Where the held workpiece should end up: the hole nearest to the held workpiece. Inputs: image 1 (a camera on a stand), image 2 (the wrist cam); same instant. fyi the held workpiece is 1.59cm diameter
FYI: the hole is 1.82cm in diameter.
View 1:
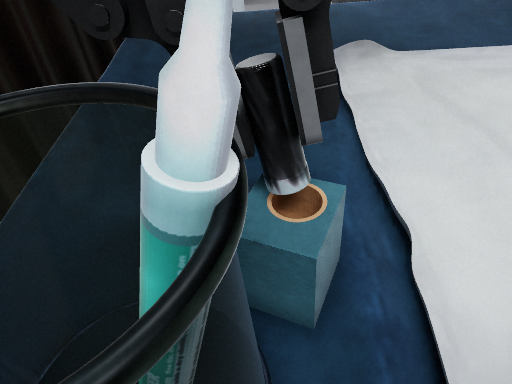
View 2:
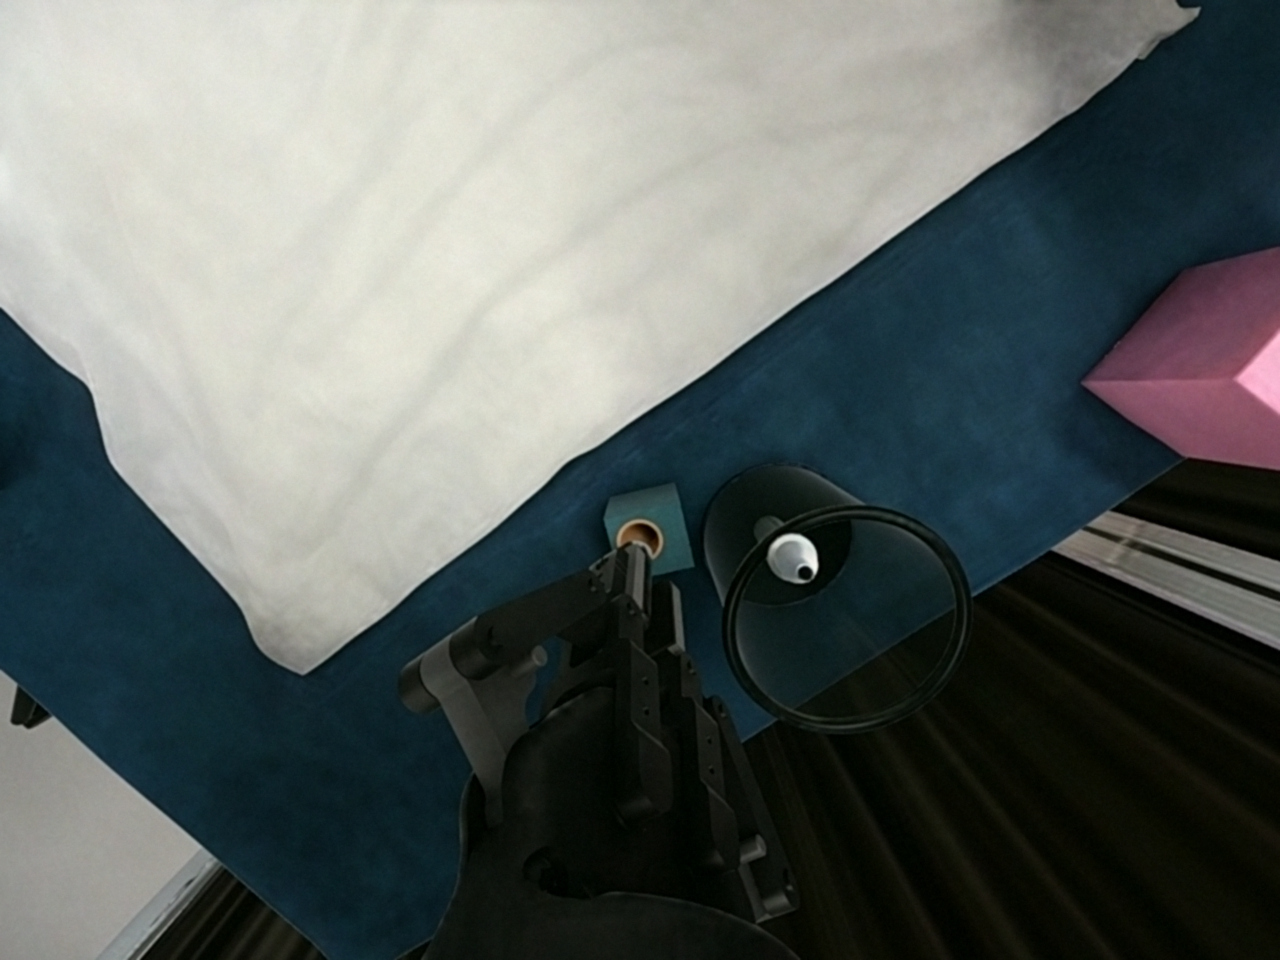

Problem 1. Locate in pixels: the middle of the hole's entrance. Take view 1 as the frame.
[296, 200]

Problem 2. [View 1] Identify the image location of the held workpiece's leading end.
[288, 182]

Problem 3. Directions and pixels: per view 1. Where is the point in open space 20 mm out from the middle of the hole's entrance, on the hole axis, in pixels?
[296, 155]

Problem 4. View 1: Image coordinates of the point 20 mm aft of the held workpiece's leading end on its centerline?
[275, 132]

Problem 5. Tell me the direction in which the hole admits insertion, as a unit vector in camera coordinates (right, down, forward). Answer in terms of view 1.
[0.08, 0.75, 0.66]

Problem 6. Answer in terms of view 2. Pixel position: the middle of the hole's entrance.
[639, 541]

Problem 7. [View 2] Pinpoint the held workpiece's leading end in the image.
[635, 554]

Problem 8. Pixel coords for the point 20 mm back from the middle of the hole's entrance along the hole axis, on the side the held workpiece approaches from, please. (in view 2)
[639, 557]

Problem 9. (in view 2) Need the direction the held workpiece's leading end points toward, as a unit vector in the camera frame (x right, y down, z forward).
[0.03, -0.44, 0.90]

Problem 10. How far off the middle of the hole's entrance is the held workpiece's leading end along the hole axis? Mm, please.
5 mm

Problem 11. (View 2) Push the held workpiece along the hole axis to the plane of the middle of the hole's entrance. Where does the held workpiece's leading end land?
[635, 551]

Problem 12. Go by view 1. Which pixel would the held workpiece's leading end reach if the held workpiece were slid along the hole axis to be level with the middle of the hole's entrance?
[288, 192]

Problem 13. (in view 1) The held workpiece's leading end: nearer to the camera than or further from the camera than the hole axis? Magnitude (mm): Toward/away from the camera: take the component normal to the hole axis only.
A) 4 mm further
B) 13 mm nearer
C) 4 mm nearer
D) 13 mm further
A

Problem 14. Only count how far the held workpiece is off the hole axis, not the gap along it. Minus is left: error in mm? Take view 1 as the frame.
-3 mm

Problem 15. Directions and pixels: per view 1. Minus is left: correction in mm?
3 mm

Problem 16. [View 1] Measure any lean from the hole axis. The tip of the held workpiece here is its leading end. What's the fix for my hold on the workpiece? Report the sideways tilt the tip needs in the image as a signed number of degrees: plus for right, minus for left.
-11.1°

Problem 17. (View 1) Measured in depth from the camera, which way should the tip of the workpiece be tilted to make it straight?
Away from the camera

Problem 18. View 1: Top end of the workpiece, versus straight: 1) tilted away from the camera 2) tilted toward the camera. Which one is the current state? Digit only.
1
